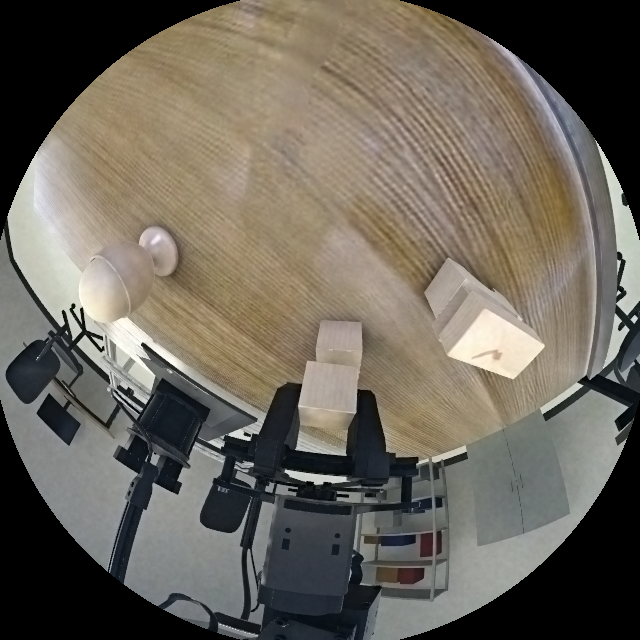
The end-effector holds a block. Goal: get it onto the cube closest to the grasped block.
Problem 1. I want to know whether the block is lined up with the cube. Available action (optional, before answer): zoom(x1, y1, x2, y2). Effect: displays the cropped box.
zoom(240, 310, 390, 460)
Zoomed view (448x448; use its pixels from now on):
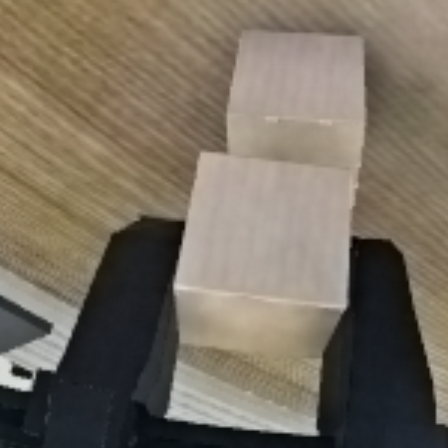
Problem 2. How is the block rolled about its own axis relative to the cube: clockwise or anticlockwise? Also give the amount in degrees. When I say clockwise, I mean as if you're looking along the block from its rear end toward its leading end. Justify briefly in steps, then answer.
Across its leading end, its midline runs from [199, 187] to [339, 204]
Matched to the cube, that would run from [200, 191] to [340, 201]
So it's rolled about 6° clockwise
Answer: Clockwise, 6°
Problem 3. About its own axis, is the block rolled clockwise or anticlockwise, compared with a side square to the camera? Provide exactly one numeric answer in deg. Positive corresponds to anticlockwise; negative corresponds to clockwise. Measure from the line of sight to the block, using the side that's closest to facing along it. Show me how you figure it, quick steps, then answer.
Across its leading end, its midline runs from [199, 187] to [339, 204]
Square to the camera, that would run from [199, 188] to [339, 203]
So it's rolled about 2° clockwise
Answer: -2
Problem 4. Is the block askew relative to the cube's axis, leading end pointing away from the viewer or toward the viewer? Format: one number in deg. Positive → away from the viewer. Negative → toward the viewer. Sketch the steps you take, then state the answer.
If it were straight, the block would be seen about 52° from end-on
It's seen about 59° from end-on
Its rear end leans 59 - 52 = 7° away from the viewer, so its leading end points toward the viewer
Answer: -7
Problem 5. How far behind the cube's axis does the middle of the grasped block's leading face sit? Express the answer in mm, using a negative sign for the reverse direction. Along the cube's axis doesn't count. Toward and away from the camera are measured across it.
-5.3
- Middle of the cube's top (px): [294, 166]
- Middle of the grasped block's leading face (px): [269, 196]
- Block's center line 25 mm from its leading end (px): [256, 308]
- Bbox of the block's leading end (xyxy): [199, 147, 352, 237]
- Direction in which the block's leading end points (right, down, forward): [0.12, -0.70, 0.71]
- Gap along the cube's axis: 13.5 mm
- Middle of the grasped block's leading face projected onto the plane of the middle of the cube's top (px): [275, 148]
